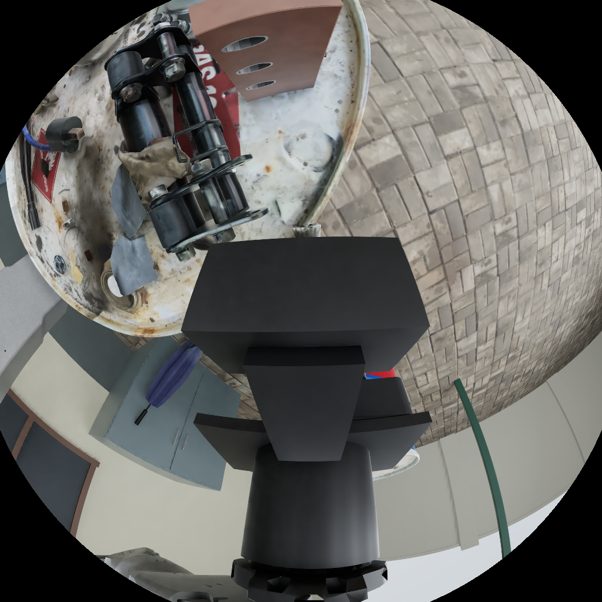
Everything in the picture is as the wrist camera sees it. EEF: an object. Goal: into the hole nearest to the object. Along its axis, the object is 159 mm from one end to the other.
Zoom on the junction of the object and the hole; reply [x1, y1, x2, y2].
[180, 10, 470, 300]
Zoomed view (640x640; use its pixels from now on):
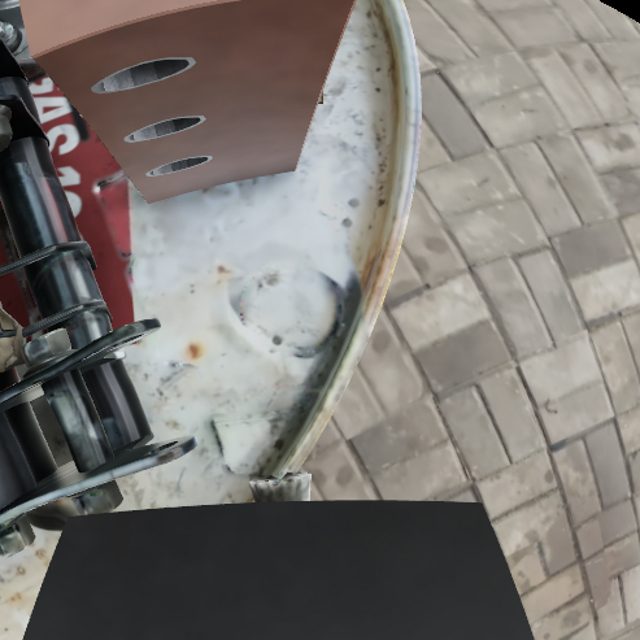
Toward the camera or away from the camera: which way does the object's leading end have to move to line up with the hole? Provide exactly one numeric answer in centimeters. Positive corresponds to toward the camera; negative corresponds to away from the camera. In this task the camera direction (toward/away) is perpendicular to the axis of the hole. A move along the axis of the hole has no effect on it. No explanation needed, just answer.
-0.71
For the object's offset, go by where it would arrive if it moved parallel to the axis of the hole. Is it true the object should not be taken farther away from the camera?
No
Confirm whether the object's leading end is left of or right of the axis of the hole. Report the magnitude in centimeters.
Right, 0.58 cm
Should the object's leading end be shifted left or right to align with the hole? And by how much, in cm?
Left, 0.58 cm
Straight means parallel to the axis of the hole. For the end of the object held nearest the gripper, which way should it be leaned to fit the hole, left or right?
right
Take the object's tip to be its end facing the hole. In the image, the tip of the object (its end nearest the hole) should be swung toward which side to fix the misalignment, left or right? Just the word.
left
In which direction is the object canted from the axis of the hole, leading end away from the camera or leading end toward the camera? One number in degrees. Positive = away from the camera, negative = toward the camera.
-3
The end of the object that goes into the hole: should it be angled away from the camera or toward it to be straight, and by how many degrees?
Away from the camera, 3°
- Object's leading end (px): (280, 474)
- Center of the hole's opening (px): (164, 128)
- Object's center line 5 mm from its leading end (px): (281, 492)
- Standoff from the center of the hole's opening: 10.16 cm
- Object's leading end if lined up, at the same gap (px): (257, 472)
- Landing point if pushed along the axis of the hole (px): (184, 111)
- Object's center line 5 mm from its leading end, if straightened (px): (284, 492)
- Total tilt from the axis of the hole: 10°
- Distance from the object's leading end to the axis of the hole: 0.92 cm
